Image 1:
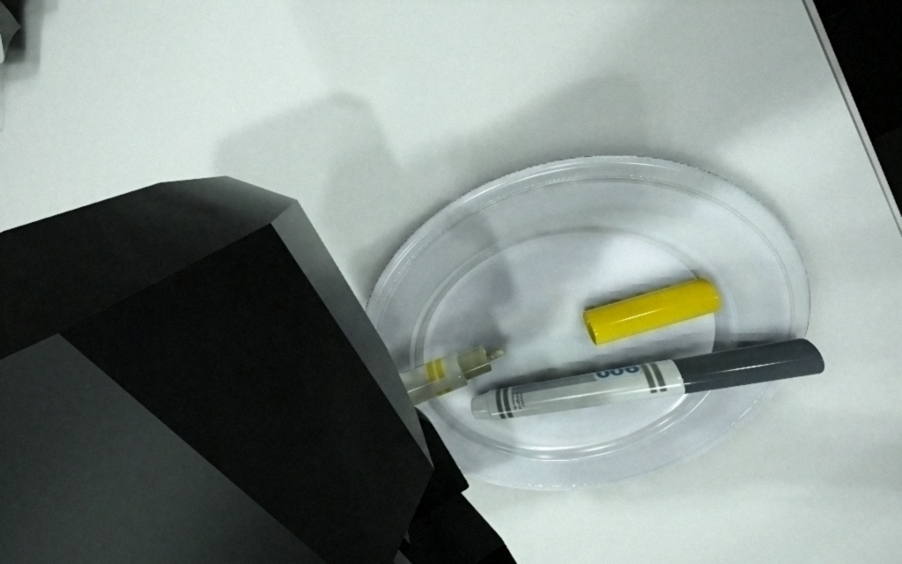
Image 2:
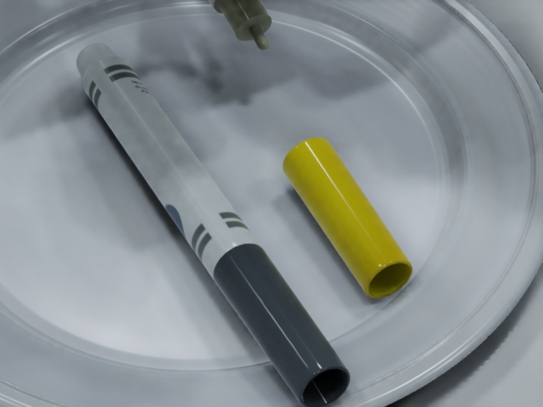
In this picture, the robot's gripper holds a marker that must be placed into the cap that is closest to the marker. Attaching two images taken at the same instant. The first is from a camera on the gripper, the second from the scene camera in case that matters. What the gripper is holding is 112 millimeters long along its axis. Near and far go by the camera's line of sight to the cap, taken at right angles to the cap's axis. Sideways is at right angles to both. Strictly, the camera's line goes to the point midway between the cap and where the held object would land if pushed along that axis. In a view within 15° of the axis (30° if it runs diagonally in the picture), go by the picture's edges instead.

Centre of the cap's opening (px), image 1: [589, 328]
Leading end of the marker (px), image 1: [505, 350]
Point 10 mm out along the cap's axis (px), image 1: [565, 335]
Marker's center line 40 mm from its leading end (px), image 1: [415, 385]
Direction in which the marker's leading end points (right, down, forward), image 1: [0.92, -0.38, -0.05]
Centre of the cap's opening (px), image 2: [306, 157]
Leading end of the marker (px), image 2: [266, 49]
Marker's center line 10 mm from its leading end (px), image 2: [250, 21]
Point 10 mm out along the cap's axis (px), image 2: [289, 132]
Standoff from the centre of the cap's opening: 35.4 mm
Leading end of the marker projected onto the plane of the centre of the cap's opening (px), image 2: [326, 136]
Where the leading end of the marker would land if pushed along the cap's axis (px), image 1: [592, 326]
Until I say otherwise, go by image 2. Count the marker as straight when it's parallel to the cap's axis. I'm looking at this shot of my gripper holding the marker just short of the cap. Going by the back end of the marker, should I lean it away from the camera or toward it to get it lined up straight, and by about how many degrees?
Away from the camera, 8°
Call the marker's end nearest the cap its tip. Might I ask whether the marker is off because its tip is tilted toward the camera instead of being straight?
No
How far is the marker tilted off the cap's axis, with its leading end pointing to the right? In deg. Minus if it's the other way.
-4
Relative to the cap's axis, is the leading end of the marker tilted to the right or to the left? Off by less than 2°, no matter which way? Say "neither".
Left
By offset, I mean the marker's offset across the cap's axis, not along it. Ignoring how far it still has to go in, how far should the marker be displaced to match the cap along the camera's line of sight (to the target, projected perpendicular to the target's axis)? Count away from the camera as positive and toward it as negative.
+2.8 mm
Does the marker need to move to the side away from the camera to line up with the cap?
Yes
